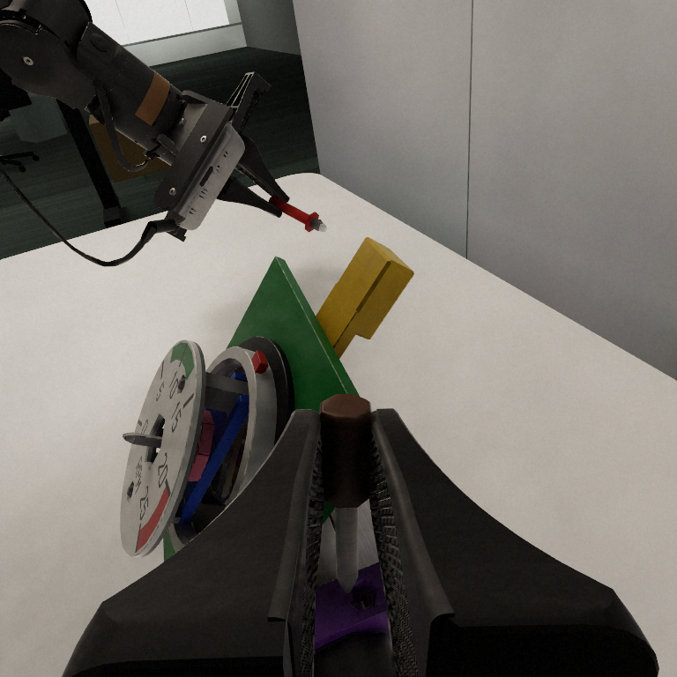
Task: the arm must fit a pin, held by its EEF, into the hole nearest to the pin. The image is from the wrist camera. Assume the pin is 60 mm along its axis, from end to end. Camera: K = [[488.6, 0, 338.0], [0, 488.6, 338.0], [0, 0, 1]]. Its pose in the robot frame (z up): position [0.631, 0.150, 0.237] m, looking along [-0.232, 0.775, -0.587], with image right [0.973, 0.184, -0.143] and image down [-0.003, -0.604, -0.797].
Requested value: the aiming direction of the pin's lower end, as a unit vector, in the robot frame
[-0.08, -0.25, -0.97]

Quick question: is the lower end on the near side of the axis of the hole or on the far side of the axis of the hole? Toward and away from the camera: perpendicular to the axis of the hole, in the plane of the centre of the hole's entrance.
far side

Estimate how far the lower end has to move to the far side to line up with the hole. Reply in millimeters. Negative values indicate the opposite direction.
-1.0

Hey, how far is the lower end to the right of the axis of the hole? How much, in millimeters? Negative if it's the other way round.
-3.2

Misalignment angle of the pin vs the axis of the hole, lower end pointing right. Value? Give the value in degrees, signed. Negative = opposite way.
-10

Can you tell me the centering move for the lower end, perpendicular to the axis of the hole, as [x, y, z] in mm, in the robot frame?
[3.3, 0.4, 0.0]

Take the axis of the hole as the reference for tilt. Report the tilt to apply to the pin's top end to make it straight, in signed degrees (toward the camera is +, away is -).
+11°

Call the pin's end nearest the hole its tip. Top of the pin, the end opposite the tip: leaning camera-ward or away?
Away

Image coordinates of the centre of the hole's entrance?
(360, 594)

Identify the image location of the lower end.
(347, 590)

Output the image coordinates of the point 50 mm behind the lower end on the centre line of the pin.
(345, 440)

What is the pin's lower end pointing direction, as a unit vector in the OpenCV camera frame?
[0.01, 0.92, 0.39]

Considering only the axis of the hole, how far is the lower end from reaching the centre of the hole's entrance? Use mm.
2.4 mm

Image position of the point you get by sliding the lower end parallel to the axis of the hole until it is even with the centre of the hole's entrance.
(348, 594)

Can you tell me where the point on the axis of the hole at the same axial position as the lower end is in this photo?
(359, 590)

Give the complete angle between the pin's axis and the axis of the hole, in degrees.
15°
